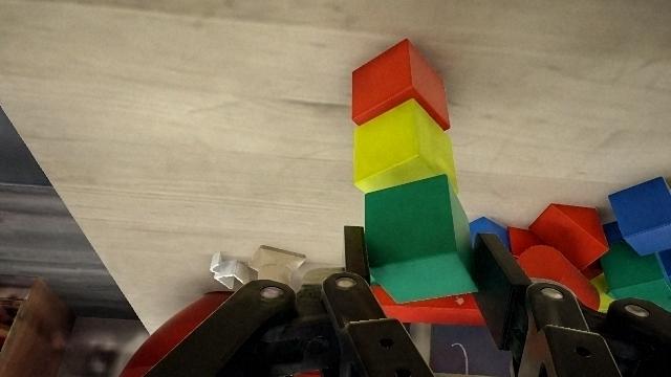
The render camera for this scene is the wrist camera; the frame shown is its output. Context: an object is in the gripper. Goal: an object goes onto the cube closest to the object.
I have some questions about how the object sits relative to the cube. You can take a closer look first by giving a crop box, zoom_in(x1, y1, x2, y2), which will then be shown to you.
zoom_in(300, 10, 570, 280)
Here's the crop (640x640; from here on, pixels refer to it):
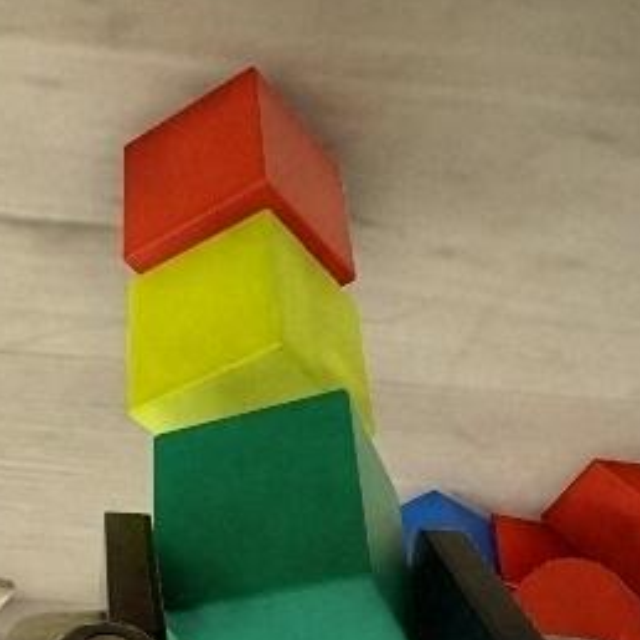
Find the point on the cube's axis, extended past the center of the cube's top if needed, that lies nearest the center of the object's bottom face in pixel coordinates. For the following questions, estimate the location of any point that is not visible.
(257, 487)
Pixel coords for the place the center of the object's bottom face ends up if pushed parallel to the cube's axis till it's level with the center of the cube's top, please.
(273, 402)
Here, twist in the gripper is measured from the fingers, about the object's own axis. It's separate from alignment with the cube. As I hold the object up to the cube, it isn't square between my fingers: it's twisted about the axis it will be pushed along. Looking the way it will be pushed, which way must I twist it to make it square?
Clockwise
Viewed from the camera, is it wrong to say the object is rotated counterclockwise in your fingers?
No
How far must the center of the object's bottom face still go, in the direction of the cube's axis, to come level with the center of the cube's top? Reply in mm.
11 mm
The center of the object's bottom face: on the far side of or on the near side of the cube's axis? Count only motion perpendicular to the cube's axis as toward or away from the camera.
Near side
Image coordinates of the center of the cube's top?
(253, 427)
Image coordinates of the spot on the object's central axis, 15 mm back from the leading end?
(285, 551)
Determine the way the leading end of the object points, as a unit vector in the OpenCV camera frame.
[0.03, -0.81, 0.59]
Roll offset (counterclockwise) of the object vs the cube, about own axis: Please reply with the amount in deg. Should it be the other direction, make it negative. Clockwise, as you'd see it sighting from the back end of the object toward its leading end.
-14
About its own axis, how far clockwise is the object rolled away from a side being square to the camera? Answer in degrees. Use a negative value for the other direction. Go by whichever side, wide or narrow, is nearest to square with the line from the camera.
-16
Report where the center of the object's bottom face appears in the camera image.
(278, 463)
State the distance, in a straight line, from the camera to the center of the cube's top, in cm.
18.5 cm
